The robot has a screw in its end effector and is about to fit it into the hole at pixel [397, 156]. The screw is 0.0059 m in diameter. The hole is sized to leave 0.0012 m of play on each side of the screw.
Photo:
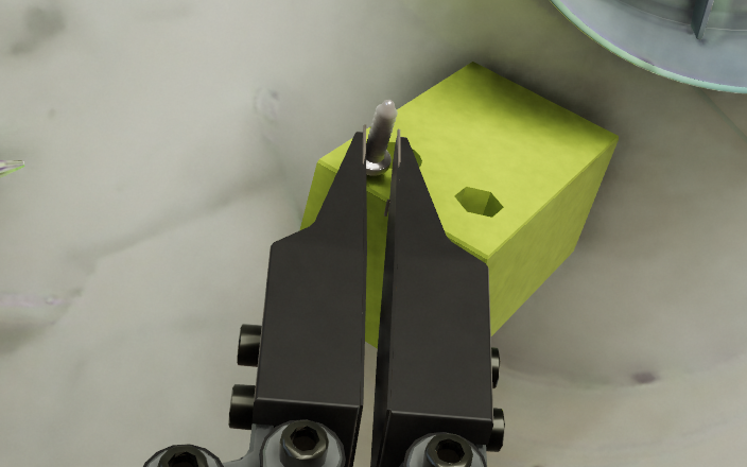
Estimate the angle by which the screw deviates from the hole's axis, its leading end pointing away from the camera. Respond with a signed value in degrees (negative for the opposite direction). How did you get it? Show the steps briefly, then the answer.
If it were straight, the screw would be seen about 57° from end-on
It's seen about 43° from end-on
Its tail end leans 57 - 43 = 14° closer to the camera, so its leading end points farther from the camera
Answer: 14

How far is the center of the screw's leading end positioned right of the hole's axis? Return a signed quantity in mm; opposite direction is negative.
-3.8

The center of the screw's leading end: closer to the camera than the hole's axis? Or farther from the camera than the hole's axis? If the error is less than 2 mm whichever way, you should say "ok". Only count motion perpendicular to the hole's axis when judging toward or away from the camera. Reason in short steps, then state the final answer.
Leading end at (370, 165), hole at (397, 156)
Gap along the axis ≈ 1.8 mm
Pushed straight in, it lands at (368, 174)
Its miss has a component of 25.6 px closer to the camera
Scale that way ≈ 3.27 px/mm
Offset = 25.6 / 3.27 = 7.8 mm
Answer: closer

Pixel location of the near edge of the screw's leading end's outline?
(366, 178)

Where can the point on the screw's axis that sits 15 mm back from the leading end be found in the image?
(390, 100)

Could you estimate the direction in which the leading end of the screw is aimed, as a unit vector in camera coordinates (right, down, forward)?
[-0.21, 0.68, 0.70]

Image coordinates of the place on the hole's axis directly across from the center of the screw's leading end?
(400, 147)
